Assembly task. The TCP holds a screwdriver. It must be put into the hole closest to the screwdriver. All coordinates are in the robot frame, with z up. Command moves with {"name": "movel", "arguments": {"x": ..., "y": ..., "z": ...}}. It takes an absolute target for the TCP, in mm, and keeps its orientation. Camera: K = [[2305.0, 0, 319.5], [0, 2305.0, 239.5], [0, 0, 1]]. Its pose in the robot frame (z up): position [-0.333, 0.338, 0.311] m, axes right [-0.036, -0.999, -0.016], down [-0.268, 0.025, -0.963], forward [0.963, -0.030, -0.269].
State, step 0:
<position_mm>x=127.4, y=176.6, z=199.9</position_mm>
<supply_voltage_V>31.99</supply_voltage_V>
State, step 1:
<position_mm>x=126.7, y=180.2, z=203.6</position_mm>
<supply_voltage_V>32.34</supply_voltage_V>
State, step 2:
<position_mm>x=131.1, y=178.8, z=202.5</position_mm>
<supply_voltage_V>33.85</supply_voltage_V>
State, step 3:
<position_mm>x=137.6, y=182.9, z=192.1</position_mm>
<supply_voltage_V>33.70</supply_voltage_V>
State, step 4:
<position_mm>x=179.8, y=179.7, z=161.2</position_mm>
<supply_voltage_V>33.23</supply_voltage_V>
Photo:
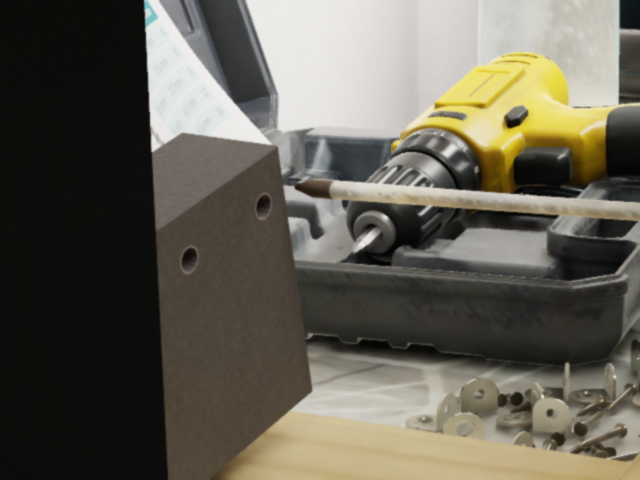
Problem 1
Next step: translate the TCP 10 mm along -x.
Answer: {"name": "movel", "arguments": {"x": 169.8, "y": 179.7, "z": 161.2}}
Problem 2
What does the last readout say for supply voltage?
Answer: 33.23 V
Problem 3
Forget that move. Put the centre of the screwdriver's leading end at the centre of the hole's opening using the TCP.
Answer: {"name": "movel", "arguments": {"x": 175.3, "y": 188.7, "z": 157.1}}
